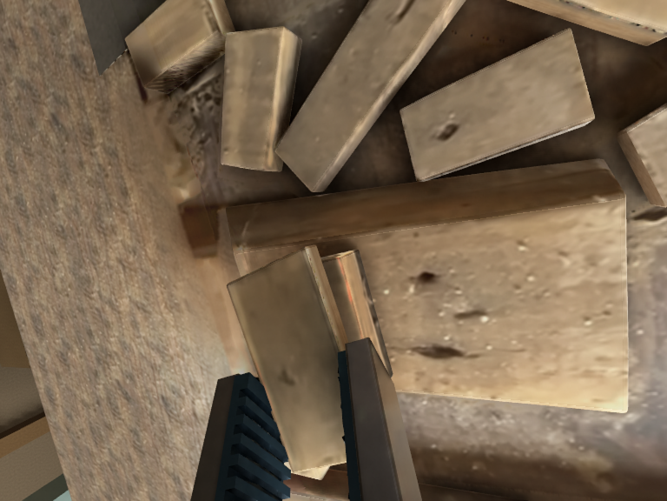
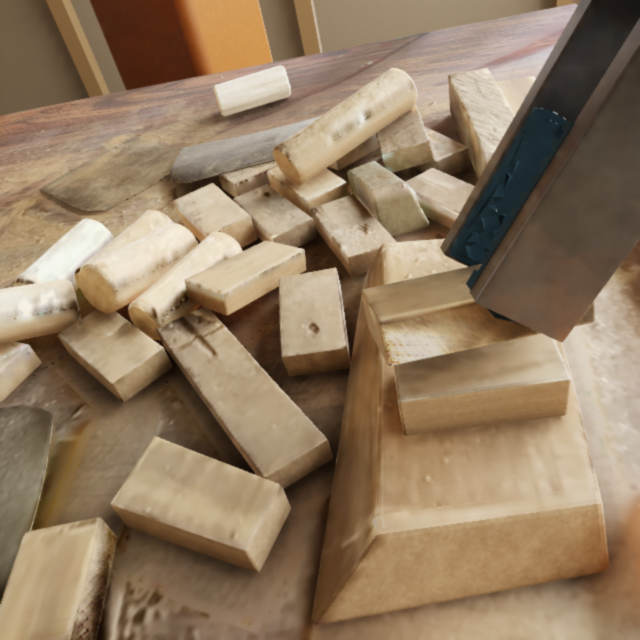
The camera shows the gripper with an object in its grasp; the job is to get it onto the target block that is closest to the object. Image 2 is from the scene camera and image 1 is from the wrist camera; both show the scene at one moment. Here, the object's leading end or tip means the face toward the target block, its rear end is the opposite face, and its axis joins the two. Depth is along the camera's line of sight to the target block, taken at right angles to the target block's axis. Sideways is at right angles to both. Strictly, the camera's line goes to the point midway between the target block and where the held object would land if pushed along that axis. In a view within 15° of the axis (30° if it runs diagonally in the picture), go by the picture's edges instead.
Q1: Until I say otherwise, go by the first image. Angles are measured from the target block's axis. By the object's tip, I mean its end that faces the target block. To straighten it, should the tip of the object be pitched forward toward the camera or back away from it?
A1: The tip should be pitched forward toward the camera.
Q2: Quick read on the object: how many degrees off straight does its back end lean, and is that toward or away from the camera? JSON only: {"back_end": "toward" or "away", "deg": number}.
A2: {"back_end": "toward", "deg": 15}
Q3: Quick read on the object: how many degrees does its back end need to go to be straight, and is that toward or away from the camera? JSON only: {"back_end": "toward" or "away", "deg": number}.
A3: {"back_end": "away", "deg": 15}
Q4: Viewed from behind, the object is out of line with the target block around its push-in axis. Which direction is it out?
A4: Counterclockwise
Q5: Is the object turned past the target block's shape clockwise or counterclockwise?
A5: counterclockwise
